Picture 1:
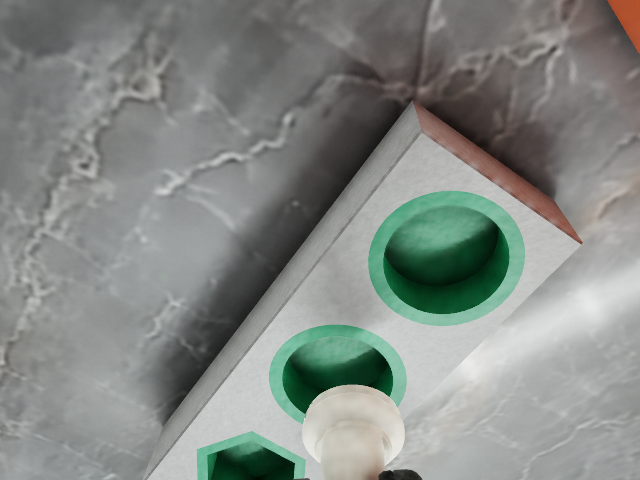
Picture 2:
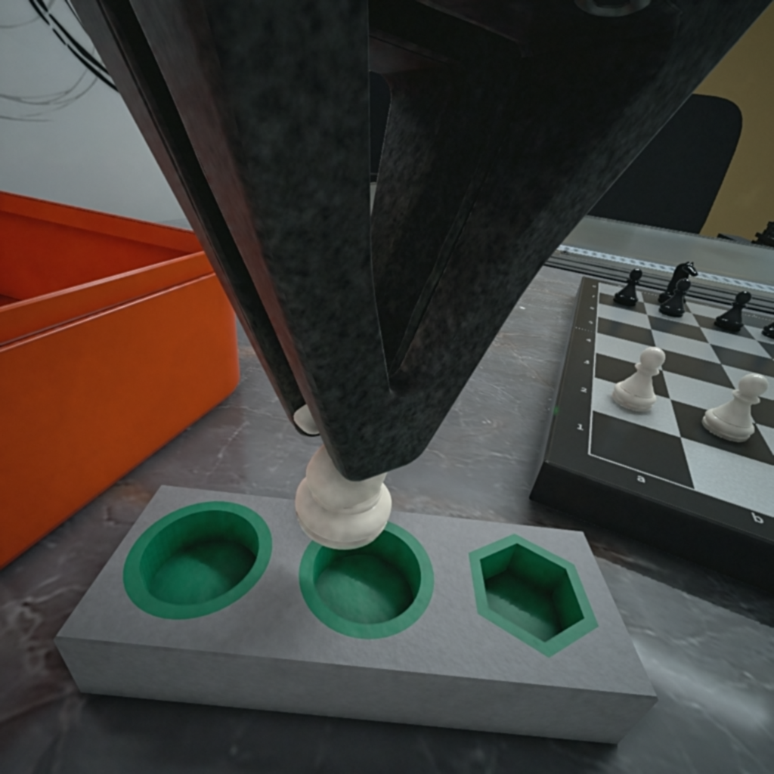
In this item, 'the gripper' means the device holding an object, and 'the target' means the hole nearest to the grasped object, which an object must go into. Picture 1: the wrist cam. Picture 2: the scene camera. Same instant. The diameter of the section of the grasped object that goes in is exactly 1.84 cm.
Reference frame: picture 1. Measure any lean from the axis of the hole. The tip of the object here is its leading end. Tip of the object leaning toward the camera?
Yes
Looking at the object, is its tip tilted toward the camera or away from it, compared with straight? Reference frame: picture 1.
toward
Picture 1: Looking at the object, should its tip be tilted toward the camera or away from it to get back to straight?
away
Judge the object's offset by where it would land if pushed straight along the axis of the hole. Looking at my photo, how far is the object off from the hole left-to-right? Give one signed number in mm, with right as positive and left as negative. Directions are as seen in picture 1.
+3 mm
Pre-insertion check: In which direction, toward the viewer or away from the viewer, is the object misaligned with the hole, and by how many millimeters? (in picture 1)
Toward the viewer, 6 mm
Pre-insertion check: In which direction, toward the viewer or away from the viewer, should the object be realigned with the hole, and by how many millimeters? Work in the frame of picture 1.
Away from the viewer, 6 mm
